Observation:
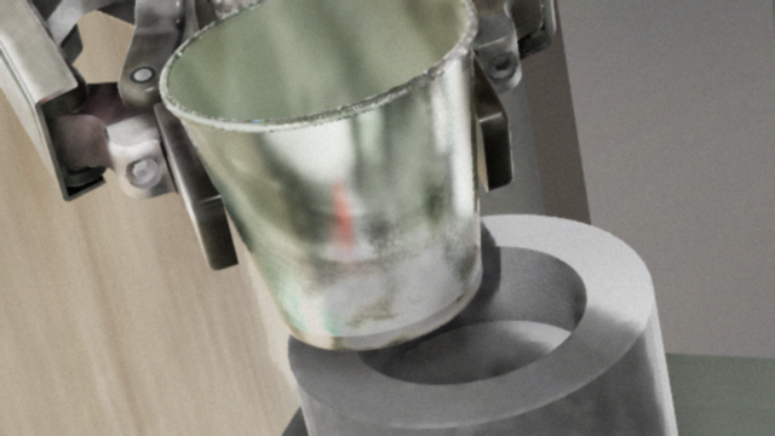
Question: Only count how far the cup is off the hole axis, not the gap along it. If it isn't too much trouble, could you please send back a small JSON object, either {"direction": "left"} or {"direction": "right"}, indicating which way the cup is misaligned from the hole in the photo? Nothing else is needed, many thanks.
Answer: {"direction": "left"}
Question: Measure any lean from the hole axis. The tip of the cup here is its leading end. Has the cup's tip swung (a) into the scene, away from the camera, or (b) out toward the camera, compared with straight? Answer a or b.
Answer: b
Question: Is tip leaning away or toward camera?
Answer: toward
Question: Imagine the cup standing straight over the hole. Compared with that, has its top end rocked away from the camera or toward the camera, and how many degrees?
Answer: Away from the camera, 2.4 degrees.
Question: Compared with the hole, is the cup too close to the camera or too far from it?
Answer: Too far
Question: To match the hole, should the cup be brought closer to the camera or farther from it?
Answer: Closer
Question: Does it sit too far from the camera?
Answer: Yes.
